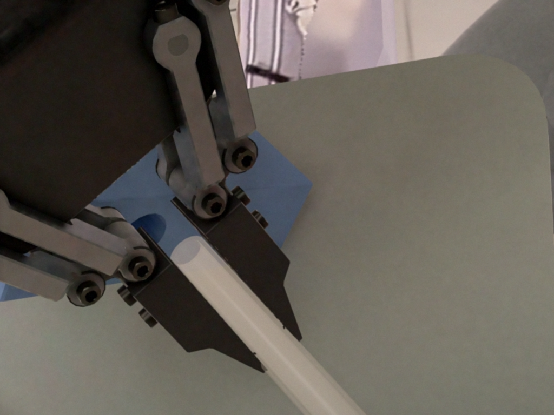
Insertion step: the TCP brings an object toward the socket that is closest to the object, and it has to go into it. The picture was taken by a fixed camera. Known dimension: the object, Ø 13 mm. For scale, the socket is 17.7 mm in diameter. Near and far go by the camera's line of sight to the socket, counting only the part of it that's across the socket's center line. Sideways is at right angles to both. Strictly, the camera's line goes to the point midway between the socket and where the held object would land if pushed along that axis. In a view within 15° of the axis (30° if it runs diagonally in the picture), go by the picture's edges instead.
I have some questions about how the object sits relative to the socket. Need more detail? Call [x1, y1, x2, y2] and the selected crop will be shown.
[70, 170, 310, 410]
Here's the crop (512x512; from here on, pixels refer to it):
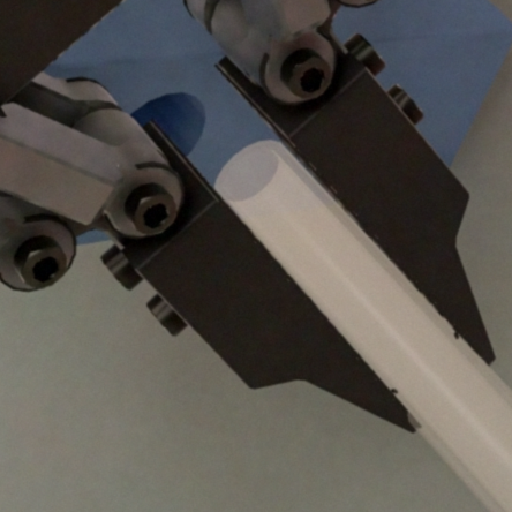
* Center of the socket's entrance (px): [155, 139]
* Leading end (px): [250, 174]
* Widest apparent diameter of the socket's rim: 118 px
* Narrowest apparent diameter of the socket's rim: 69 px
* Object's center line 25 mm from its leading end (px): [348, 283]
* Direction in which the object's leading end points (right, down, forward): [-0.60, -0.59, 0.54]
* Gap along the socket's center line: 15.0 mm
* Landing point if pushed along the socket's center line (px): [195, 113]
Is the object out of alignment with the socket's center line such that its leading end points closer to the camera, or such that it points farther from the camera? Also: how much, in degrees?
1° farther
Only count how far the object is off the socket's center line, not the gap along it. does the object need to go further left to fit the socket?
yes
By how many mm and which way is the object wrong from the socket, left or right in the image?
7.1 mm right
